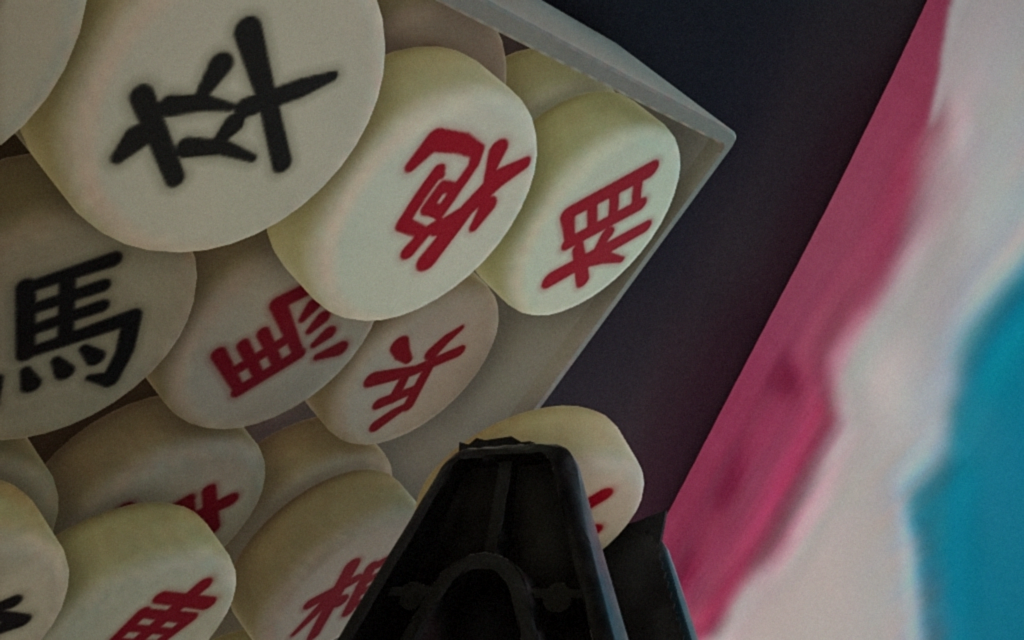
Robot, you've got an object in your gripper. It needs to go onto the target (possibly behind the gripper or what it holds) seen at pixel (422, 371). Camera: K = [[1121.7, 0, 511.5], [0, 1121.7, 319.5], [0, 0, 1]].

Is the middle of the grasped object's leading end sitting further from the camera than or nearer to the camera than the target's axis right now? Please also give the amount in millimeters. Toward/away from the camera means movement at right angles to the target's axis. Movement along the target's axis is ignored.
2.6 mm further
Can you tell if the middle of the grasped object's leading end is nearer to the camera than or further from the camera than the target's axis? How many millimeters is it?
2.6 mm further
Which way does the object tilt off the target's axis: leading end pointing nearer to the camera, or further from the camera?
further
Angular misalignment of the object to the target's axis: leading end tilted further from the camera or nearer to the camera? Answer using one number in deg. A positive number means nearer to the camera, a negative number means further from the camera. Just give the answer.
-9
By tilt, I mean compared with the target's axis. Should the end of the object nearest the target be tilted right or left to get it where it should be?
left
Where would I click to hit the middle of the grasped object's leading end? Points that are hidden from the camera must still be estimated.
[514, 473]
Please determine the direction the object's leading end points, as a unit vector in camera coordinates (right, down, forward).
[-0.39, -0.70, 0.60]
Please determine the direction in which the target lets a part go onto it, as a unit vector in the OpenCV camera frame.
[-0.63, -0.62, 0.46]
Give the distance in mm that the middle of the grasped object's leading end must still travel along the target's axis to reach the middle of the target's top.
17.2 mm
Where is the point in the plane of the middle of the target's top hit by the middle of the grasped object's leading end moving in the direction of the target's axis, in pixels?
[428, 379]
